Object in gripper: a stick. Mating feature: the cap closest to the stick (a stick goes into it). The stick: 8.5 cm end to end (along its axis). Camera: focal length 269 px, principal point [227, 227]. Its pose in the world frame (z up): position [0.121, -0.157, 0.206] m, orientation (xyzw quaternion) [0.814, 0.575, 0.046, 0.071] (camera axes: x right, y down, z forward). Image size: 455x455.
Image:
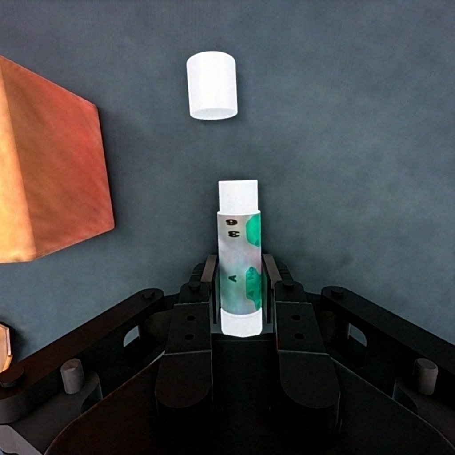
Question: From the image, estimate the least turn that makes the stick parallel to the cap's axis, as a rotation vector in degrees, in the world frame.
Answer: [0, 0, 1]
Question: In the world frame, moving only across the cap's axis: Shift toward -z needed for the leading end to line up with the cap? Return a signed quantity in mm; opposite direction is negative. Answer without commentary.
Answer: -1.5
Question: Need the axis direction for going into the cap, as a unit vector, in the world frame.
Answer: [-0.96, 0.29, 0.00]
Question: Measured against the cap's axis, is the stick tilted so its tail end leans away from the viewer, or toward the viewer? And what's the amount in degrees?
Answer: 0 degrees
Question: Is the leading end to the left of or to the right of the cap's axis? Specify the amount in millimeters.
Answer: 10.6 mm right
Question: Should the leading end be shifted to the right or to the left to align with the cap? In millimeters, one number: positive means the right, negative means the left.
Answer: -10.6
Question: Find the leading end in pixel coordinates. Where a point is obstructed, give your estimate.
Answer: [237, 180]
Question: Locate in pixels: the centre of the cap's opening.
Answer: [213, 114]
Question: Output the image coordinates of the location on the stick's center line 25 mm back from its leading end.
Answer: [239, 227]
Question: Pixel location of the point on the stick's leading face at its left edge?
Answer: [218, 181]
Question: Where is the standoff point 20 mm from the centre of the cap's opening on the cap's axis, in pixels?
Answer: [216, 155]
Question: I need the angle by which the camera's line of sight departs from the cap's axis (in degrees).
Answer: 77
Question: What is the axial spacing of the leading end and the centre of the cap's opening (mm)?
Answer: 33.3
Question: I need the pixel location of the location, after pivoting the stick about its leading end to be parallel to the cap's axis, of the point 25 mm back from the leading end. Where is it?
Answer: [240, 227]
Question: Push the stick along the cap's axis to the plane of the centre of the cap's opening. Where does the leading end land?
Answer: [234, 113]
